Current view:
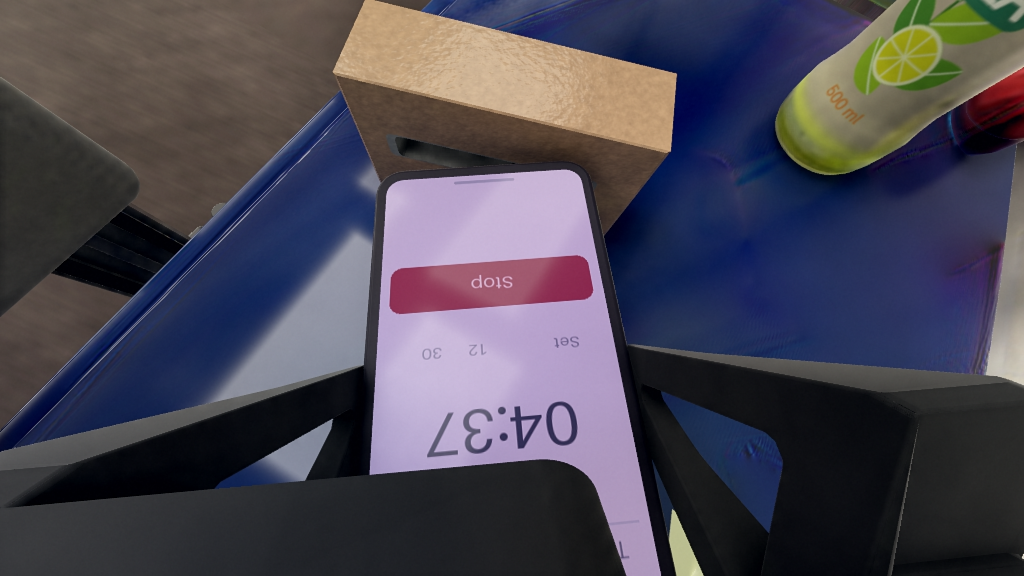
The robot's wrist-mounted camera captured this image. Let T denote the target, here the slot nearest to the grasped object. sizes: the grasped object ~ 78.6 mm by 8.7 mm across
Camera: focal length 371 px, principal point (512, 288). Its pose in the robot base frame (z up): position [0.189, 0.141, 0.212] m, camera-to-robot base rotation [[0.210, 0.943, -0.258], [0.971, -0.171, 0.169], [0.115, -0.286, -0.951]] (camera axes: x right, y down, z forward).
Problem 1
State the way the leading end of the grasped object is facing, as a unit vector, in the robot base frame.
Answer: [-0.98, 0.14, -0.13]

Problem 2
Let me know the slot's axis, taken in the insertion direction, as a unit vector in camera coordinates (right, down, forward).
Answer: [0.19, -0.93, 0.30]

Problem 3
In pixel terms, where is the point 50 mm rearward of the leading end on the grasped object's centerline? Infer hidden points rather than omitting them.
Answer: (492, 291)

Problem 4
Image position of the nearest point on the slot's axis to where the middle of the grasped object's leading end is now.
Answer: (485, 192)

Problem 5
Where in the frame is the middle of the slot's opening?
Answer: (491, 167)

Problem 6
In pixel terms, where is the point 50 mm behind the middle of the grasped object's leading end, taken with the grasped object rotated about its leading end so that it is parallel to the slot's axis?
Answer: (452, 294)

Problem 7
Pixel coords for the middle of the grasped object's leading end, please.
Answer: (484, 171)

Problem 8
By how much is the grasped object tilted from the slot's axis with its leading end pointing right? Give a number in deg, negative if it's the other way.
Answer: -14

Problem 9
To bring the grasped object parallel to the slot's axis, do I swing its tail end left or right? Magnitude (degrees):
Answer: Left, 14°

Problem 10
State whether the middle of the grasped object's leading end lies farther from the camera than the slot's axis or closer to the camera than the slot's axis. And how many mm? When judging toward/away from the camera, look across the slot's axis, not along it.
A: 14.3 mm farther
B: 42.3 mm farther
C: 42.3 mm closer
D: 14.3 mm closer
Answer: D

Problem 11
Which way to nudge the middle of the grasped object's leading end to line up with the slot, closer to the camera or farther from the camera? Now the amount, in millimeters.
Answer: Farther, 14.3 mm

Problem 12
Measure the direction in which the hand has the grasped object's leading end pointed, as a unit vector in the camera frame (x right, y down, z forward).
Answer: [-0.09, -0.91, 0.40]

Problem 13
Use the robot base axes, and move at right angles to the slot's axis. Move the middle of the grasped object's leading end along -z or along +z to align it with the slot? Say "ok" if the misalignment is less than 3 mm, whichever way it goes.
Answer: -z

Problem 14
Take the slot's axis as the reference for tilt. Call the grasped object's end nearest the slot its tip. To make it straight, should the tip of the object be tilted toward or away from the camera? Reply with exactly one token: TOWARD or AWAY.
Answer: TOWARD

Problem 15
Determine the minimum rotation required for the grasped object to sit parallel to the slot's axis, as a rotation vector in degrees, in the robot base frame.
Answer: [3, 7, -15]

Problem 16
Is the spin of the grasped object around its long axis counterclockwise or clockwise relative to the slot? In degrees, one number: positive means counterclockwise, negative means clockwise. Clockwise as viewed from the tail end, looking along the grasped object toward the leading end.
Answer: 6

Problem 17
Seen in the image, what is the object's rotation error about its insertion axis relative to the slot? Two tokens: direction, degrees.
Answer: anticlockwise 6

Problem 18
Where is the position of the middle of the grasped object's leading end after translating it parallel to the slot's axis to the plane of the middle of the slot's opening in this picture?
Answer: (490, 144)

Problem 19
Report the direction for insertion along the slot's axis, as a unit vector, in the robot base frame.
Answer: [-0.92, 0.40, 0.00]

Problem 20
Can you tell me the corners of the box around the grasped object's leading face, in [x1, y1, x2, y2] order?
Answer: [391, 159, 572, 183]
